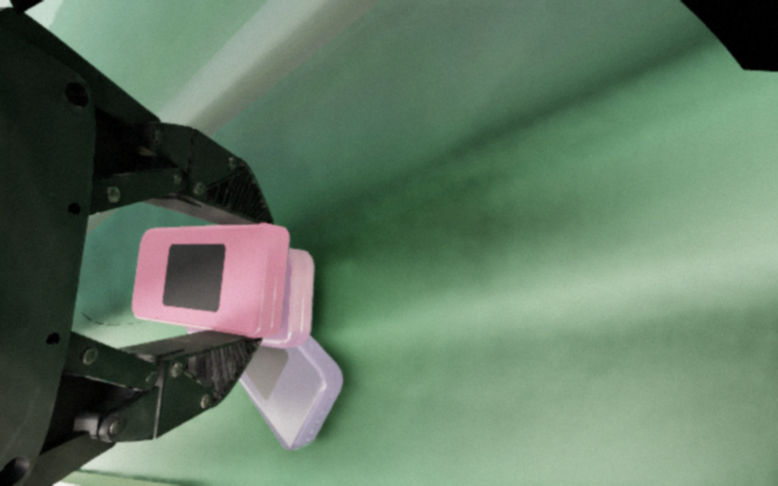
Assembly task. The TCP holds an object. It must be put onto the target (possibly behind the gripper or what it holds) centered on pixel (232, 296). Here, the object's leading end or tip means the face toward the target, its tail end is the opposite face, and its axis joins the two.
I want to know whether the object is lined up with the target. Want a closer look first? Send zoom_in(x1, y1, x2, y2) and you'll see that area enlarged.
zoom_in(90, 170, 330, 410)
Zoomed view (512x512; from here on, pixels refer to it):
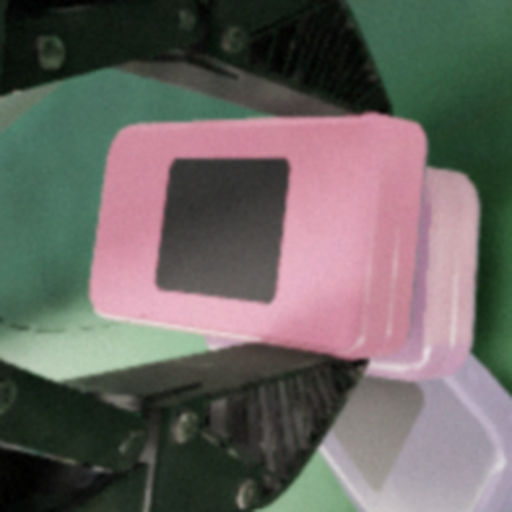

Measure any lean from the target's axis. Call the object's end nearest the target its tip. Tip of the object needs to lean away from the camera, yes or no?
No

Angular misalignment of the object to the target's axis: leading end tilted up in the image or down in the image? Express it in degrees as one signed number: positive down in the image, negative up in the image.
0

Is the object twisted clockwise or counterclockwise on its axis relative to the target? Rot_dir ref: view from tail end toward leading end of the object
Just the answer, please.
clockwise

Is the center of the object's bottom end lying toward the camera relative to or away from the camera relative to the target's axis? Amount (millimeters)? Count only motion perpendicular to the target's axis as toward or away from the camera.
toward, 7.9 mm

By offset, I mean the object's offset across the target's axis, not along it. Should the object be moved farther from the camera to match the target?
Yes
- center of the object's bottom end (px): x=273, y=229
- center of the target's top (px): x=304, y=269
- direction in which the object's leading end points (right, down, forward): [0.47, 0.13, 0.87]

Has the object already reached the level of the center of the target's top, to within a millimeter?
no
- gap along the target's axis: 14.7 mm
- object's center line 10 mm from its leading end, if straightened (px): x=236, y=227
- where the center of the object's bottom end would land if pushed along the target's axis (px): x=323, y=232
